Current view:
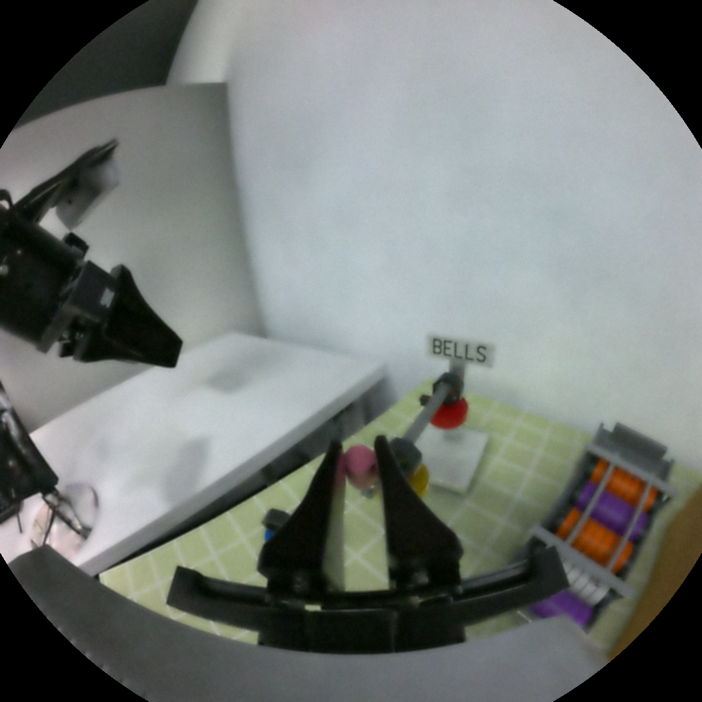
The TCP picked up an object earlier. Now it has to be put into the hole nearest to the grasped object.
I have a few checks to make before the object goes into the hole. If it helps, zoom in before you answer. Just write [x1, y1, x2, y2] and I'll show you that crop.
[320, 430, 420, 530]
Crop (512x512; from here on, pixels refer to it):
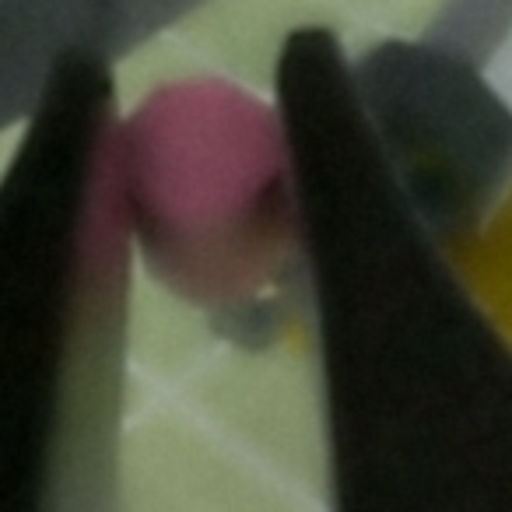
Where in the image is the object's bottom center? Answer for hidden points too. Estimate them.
(229, 325)
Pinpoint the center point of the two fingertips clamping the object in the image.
(199, 94)
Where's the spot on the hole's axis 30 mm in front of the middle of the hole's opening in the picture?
(242, 117)
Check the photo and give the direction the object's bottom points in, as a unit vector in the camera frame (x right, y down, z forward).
[0.10, 0.77, 0.63]
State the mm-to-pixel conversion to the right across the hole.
7.9
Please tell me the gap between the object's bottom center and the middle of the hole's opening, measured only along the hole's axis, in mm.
2.7 mm
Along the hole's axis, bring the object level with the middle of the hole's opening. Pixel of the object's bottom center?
(231, 338)
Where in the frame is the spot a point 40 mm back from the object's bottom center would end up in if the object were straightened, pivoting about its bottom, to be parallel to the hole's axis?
(192, 102)
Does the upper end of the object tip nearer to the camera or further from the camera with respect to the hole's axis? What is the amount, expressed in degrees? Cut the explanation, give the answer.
nearer, 15°
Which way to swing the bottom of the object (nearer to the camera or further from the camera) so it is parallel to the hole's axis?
nearer
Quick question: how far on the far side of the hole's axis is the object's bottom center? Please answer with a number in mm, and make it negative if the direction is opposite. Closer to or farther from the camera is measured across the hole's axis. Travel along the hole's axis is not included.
-9.2
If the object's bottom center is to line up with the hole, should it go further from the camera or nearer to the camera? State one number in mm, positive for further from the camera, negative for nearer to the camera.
9.2
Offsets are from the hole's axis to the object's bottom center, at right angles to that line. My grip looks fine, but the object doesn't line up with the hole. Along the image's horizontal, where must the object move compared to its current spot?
To the right of it.
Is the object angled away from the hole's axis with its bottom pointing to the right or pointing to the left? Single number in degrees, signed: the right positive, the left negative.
0
